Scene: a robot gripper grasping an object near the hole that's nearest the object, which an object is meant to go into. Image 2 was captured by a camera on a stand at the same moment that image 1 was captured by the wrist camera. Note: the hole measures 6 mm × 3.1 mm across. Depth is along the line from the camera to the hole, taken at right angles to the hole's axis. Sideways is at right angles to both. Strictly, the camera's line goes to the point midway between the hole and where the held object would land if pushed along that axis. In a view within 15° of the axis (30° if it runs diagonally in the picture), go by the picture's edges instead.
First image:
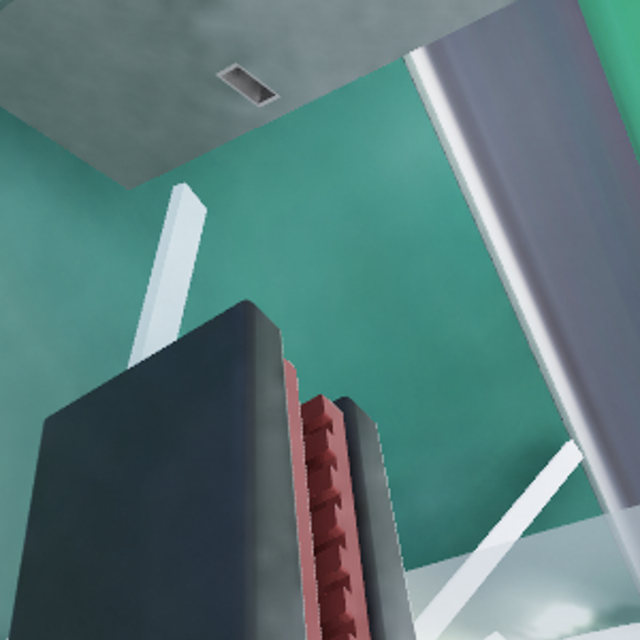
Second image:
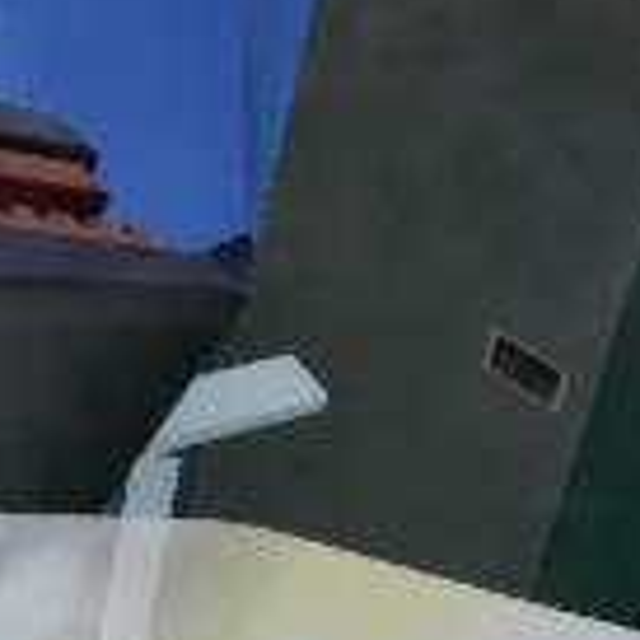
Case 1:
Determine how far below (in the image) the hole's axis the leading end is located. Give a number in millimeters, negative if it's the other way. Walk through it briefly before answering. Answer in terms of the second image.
Leading end at (305, 382), hole at (525, 370)
Gap along the axis ≈ 20.9 mm
Pushed straight in, it lands at (472, 284)
Its miss has a component of 100.5 px toward the top of the picture
Scale that way ≈ 13.38 px/mm
Offset = 100.5 / 13.38 = 7.5 mm
Answer: -7.5
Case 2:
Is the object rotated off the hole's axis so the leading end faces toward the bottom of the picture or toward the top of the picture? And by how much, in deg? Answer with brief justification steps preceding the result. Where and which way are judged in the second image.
Leading end at (305, 382)
10 mm back along its center line: (215, 405)
If it were straight, that would be at (218, 433)
The difference has a component of 25.3 px toward the top of the picture
At about 14.61 px/mm, that's 25.3 / 14.61 = 1.7 mm
Its rear end leans asin(1.7 / 10) = 10° that way, so its leading end points toward the bottom of the picture
Answer: Down, 10°
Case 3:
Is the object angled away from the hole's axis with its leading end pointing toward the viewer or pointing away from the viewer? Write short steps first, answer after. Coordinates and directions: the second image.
Leading end at (305, 382)
10 mm back along its center line: (215, 405)
If it were straight, that would be at (218, 433)
The difference has a component of 9.8 px toward the viewer
At about 10.22 px/mm, that's 9.8 / 10.22 = 1.0 mm
Its rear end leans asin(1.0 / 10) = 6° that way, so its leading end points away from the viewer
Answer: Away
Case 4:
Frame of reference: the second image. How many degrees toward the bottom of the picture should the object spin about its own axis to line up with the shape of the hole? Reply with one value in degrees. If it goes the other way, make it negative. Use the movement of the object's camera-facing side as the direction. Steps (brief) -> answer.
Across its leading end, its midline runs from (286, 360) to (324, 404)
Matched to the hole, that would run from (283, 366) to (327, 398)
So it's rolled about 15° toward the bottom of the picture
Answer: -15
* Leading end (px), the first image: (190, 197)
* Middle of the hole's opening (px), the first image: (248, 85)
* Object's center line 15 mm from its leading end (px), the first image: (163, 306)
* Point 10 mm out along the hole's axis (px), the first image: (229, 156)
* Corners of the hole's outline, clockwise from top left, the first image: (220, 76), (238, 66), (276, 95), (258, 104)
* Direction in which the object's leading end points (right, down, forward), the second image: [0.61, -0.21, 0.77]
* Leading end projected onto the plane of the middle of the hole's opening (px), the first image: (232, 42)
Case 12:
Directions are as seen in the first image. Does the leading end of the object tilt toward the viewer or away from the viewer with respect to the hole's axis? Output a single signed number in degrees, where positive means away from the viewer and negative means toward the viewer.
11
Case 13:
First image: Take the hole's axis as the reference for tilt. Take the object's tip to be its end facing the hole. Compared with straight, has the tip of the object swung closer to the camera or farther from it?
farther
